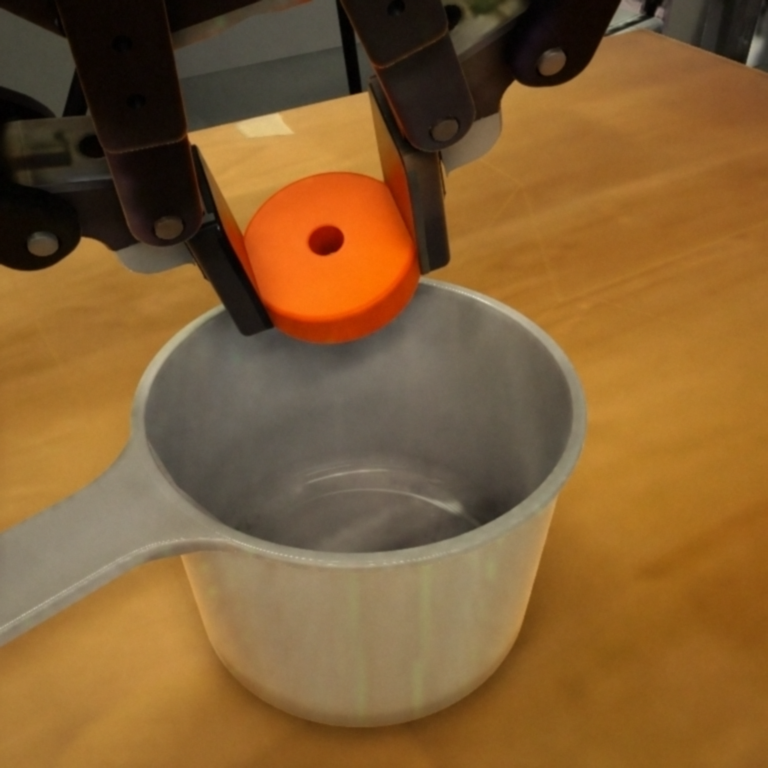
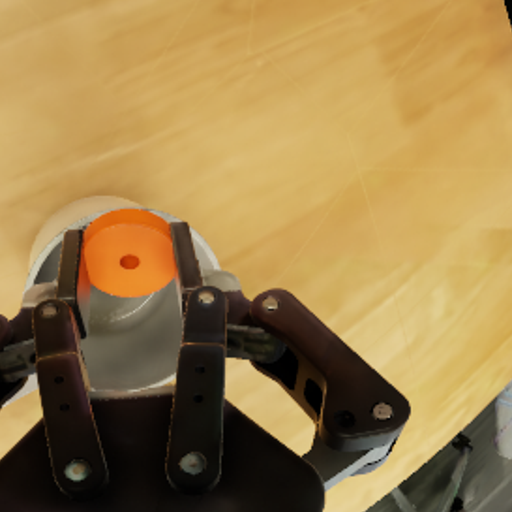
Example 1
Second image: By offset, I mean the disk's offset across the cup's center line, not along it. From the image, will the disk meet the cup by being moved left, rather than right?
No

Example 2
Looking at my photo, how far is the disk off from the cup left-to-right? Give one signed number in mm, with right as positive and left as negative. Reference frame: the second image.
-0.8 mm

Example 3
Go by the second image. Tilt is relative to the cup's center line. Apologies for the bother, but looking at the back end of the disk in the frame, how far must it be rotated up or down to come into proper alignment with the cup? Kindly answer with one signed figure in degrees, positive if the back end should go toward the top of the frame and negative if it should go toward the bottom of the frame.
+23°

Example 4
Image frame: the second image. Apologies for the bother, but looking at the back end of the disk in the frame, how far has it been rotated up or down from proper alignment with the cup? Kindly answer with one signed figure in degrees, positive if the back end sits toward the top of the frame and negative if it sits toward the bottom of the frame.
-23°

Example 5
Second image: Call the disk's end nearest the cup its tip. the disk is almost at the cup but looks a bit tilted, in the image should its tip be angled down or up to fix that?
its tip should be angled down.

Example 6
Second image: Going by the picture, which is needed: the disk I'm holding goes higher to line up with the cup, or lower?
lower

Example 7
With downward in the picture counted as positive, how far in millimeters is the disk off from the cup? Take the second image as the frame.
-30.1 mm

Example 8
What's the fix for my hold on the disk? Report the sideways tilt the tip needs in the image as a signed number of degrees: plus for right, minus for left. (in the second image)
-12°

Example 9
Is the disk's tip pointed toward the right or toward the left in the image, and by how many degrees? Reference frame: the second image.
Toward the right, 12°
